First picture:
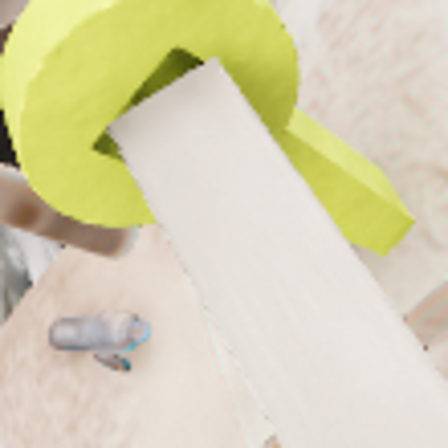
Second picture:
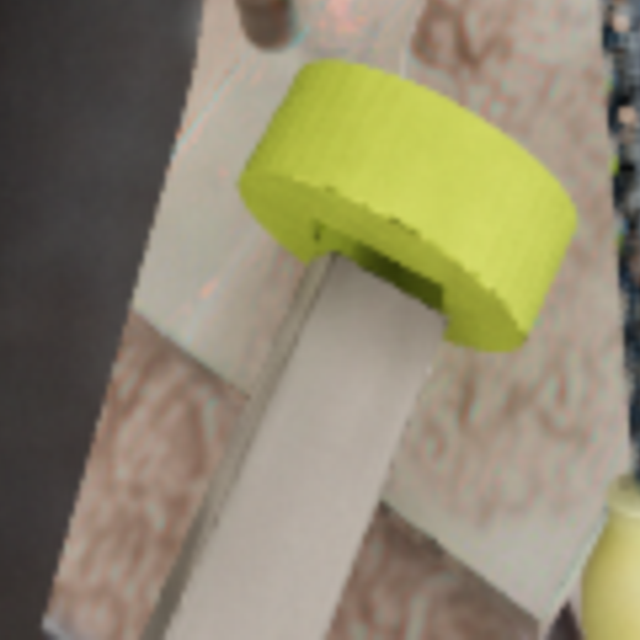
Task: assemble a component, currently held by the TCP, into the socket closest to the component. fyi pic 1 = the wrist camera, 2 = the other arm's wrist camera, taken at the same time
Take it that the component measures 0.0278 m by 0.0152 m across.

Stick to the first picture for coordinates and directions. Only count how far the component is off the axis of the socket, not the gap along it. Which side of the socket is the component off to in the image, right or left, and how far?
Right, 3 mm

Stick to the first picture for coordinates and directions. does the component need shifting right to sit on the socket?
no

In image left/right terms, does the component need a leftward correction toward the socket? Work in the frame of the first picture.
Yes

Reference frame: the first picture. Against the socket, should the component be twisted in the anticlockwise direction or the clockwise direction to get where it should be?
anticlockwise

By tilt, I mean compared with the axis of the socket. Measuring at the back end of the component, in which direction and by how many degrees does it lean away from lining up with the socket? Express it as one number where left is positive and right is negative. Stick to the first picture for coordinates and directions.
-3°

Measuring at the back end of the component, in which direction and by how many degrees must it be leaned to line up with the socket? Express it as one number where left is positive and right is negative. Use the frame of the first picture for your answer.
+3°

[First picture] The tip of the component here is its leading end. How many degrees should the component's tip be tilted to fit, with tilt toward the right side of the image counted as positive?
3°

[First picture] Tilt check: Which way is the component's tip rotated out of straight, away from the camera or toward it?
The tip is rotated 3° away from the camera.
